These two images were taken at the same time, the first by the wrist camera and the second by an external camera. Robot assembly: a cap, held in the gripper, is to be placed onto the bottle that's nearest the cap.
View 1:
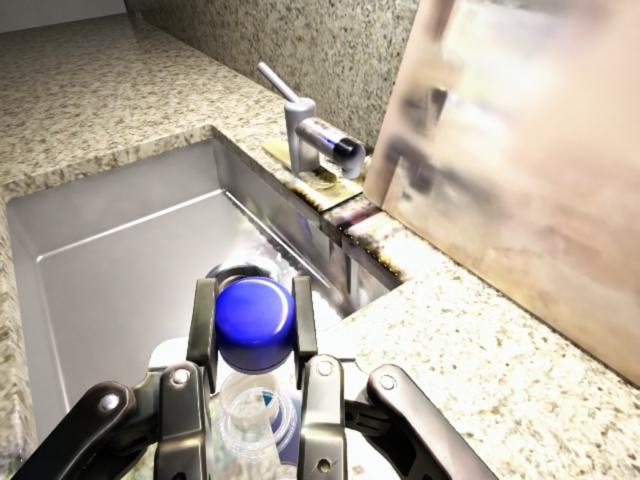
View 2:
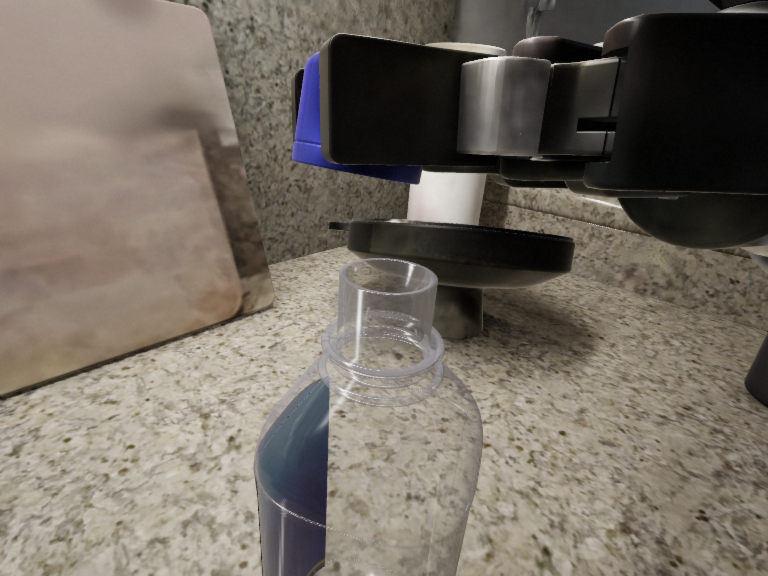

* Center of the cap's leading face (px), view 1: (257, 338)
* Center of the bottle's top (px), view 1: (249, 390)
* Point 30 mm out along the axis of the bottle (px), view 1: (236, 348)
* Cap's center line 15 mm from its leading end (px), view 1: (255, 318)
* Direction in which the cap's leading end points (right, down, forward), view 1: [-0.06, 0.67, 0.74]
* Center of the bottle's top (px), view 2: (388, 275)
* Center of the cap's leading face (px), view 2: (356, 172)
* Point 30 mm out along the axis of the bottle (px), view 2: (398, 153)
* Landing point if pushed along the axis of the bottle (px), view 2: (352, 267)
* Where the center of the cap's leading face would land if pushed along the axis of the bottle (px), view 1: (265, 372)

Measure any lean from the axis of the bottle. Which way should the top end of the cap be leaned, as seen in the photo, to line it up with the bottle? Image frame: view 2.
Left

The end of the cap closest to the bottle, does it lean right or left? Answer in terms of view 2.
It leans left.

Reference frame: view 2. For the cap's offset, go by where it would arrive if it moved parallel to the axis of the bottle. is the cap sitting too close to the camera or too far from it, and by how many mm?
too far from the camera, 4.0 mm

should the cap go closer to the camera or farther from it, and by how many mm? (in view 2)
closer to the camera, 4.0 mm

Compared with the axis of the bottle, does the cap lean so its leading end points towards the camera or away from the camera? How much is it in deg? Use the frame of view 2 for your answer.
8° towards

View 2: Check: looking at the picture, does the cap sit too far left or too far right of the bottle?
Too far left

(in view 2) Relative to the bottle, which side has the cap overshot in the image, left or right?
Left
